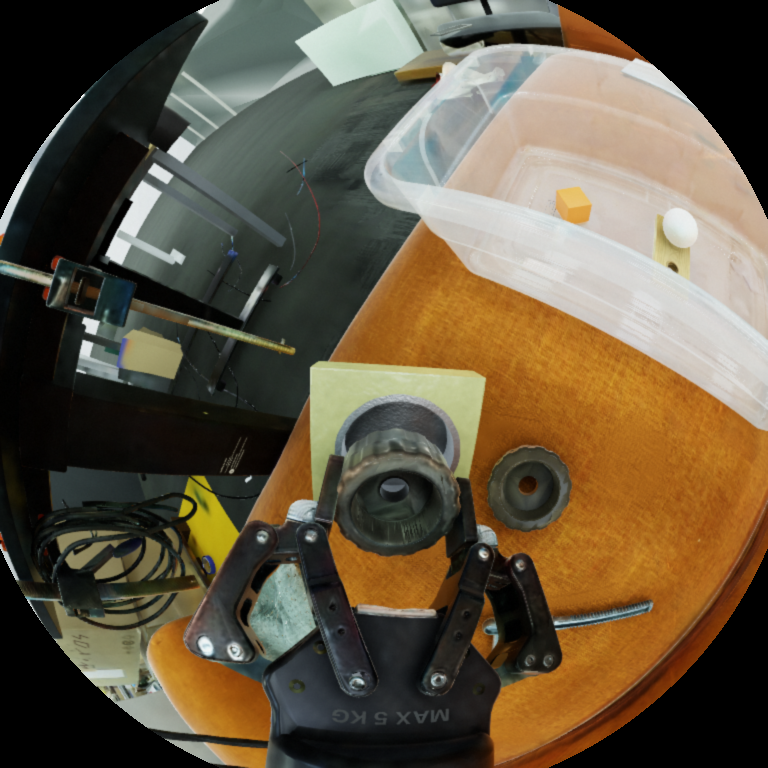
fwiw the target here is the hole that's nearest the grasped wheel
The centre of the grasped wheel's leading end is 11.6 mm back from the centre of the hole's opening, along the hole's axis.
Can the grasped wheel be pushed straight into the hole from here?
No. Tilt the grasped wheel's tail end 4 degrees farther from the camera, pivoting on its leading end. Move the grasped wheel 4.2 mm right and 8.7 mm closer to the camera. Then guide it straight in.
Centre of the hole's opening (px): (398, 455)
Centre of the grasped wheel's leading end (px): (393, 480)
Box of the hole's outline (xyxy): [341, 401, 453, 501]
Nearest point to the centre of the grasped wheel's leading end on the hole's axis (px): (399, 465)
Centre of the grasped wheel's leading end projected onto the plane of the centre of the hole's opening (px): (392, 469)
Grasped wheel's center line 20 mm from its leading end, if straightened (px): (394, 502)
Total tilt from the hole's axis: 4 degrees
